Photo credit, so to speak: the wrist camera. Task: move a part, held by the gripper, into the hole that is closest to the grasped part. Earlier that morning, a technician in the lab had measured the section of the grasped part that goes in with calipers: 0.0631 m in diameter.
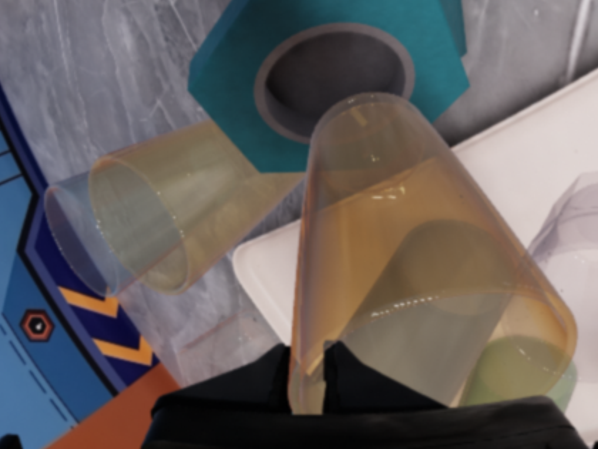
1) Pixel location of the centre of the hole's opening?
(335, 90)
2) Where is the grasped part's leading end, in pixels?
(370, 145)
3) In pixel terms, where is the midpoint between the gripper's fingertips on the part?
(305, 363)
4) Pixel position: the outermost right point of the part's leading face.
(428, 130)
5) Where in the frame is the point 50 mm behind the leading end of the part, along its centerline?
(388, 205)
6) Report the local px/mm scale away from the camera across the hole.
1.6
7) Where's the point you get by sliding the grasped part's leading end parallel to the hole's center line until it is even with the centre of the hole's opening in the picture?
(366, 130)
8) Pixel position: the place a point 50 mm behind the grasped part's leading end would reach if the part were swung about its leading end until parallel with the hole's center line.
(393, 229)
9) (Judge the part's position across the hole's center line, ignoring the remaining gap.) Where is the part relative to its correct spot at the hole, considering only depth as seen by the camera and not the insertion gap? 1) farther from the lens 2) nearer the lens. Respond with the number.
1
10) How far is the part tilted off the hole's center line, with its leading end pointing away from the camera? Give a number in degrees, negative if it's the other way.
18
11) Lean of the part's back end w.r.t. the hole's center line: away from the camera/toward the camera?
Toward
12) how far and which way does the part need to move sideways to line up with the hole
9.7 mm left
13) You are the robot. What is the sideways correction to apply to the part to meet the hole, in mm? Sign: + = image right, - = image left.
-9.7 mm
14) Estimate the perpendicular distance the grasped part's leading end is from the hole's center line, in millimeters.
33.4 mm
